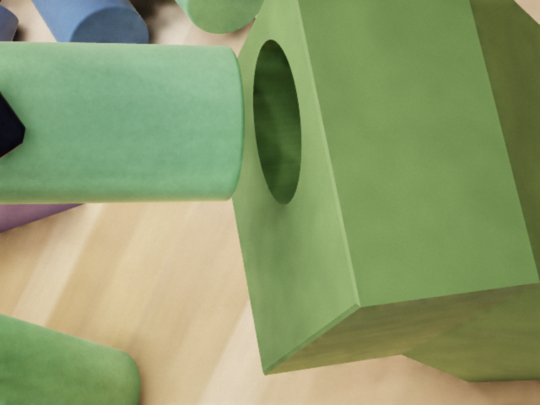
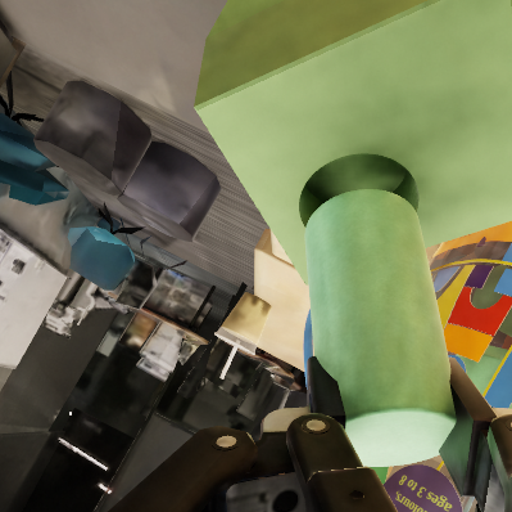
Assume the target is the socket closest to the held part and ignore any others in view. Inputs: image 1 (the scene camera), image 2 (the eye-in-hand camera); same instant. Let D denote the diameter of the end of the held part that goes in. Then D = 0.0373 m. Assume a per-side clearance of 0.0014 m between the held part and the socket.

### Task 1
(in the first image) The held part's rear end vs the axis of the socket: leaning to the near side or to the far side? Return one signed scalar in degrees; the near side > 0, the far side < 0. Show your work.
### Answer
If it were straight, the held part would be seen about 76° from end-on
It's seen about 78° from end-on
Its rear end leans 78 - 76 = 2° to the far side, so its leading end points to the near side
=> -2
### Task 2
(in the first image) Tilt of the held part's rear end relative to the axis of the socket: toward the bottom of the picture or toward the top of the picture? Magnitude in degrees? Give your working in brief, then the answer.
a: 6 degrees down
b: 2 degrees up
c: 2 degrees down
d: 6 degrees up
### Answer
Leading end at (228, 124)
30 mm back along its center line: (103, 122)
If it were straight, that would be at (104, 135)
The difference has a component of 12.4 px toward the top of the picture
At about 4.3 px/mm, that's 12.4 / 4.3 = 2.9 mm
Its rear end leans asin(2.9 / 30) = 6° that way, so its leading end points toward the bottom of the picture
=> d
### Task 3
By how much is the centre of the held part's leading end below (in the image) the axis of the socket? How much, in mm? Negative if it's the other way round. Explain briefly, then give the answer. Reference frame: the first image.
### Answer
Leading end at (228, 124), socket at (275, 122)
Gap along the axis ≈ 11.7 mm
Pushed straight in, it lands at (275, 120)
Its miss has a component of 2.9 px toward the top of the picture
Scale that way ≈ 4.12 px/mm
Offset = 2.9 / 4.12 = 0.7 mm
=> -0.7
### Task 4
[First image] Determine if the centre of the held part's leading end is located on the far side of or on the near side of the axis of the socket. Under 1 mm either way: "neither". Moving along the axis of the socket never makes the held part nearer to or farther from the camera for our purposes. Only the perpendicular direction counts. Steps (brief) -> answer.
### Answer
The first image: leading end at (228, 124), socket at (275, 122)
The second image: leading end at (361, 231), socket at (358, 205)
Let g be the gap along the axis, d the offset away from the first image's camera, and s the offset downward in the first image
s ≈ -0.7 mm
In the first image it looks 11.3 mm out along the axis: 0.96 g + 0.28 d = 11.3
In the second image it looks 0.0 mm across the axis (right is positive): 1.0 d + 0.1 s = 0.0
Solving: g = 11.8 mm, d = 0.1 mm
=> neither
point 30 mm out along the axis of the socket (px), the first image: (154, 133)
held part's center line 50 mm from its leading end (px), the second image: (378, 364)
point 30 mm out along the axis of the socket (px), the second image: (365, 269)
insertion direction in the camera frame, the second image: [0.00, -0.79, 0.61]
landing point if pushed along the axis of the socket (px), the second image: (358, 207)
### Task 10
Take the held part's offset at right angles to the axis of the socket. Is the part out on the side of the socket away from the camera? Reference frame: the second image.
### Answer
Yes
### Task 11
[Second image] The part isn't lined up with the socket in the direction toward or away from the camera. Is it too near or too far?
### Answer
Too far
